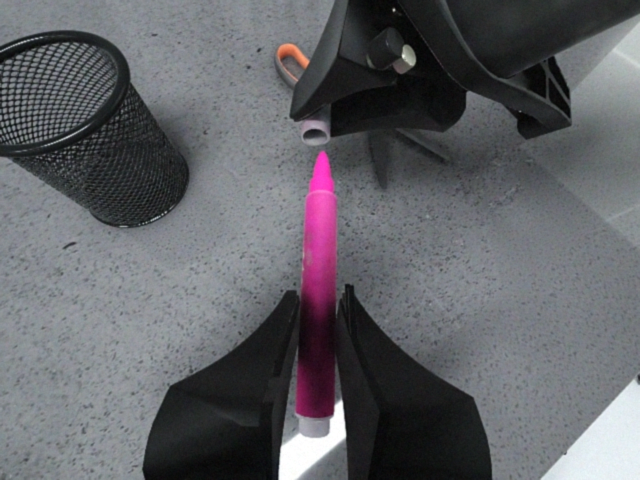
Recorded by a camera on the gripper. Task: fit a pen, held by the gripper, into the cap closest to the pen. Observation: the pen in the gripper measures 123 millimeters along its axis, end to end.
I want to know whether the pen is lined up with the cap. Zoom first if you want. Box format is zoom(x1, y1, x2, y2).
zoom(270, 110, 380, 220)
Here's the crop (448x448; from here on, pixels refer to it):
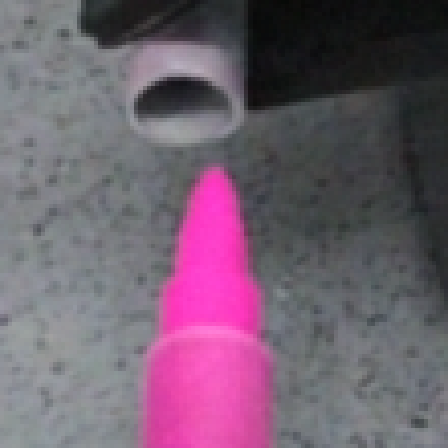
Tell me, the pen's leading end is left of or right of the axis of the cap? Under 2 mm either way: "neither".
Right
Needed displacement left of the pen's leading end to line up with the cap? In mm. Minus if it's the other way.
4.2
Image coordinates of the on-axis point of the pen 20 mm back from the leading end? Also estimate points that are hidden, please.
(210, 316)
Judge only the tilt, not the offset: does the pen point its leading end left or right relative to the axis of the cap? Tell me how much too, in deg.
0.0°
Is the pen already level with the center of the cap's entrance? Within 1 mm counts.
No
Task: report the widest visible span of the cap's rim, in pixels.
98
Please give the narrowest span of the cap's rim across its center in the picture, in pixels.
65
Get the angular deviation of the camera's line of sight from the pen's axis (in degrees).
55.7
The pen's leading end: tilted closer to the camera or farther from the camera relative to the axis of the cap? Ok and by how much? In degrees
1.3° closer
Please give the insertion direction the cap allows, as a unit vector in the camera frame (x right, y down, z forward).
[0.03, -0.94, 0.33]
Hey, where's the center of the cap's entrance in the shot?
(183, 110)
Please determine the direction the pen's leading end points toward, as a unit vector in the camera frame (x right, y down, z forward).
[0.03, -0.95, 0.31]
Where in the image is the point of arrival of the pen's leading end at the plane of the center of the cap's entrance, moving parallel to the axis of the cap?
(216, 107)
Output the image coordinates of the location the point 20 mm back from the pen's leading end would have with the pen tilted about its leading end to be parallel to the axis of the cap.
(210, 314)
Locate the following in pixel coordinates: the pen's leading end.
(215, 171)
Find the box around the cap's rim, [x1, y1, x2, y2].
[134, 76, 232, 141]
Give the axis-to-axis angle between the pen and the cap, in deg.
1.3
